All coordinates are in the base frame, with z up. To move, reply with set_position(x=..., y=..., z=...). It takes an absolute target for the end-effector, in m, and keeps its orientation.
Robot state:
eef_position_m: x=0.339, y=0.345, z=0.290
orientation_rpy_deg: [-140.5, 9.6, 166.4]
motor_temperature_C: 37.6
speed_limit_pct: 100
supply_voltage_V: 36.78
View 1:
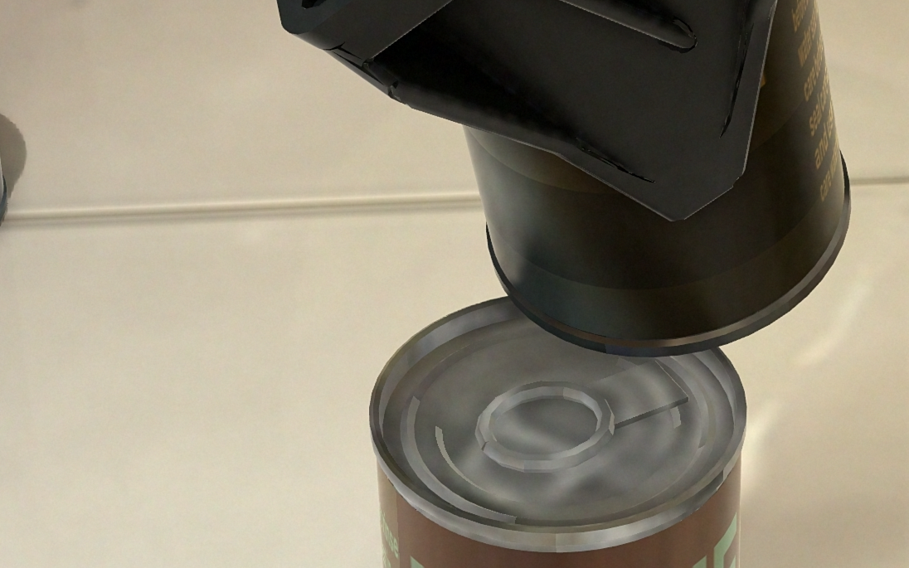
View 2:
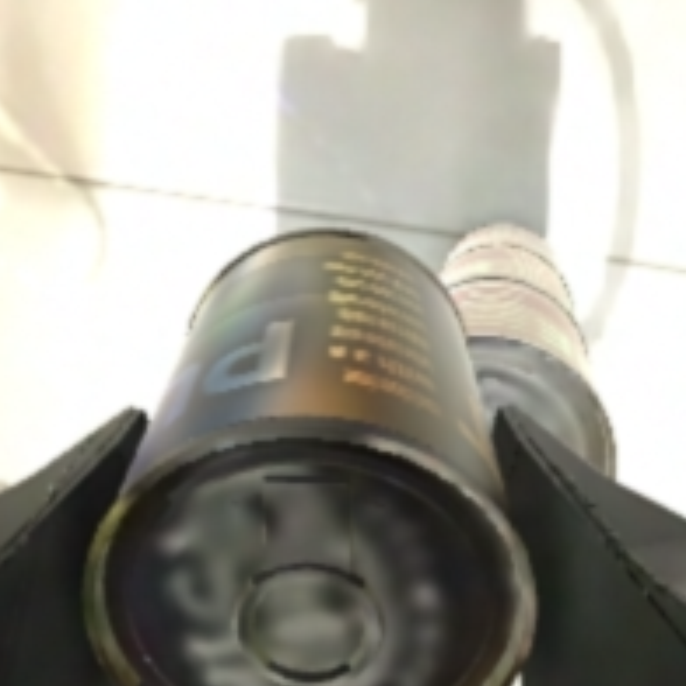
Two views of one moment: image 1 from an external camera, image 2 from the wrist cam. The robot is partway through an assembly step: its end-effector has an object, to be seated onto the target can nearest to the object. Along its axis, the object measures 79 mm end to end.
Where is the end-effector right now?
x=0.339, y=0.345, z=0.290
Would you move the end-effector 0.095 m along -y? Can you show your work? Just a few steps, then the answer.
Now at x=0.339, y=0.345, z=0.290
Move by x=0.000, y=-0.095, z=0.000
x: 0.339 + 0.000 = 0.339
y: 0.345 - 0.095 = 0.250
z: 0.290 + 0.000 = 0.290
Answer: set_position(x=0.339, y=0.250, z=0.290)
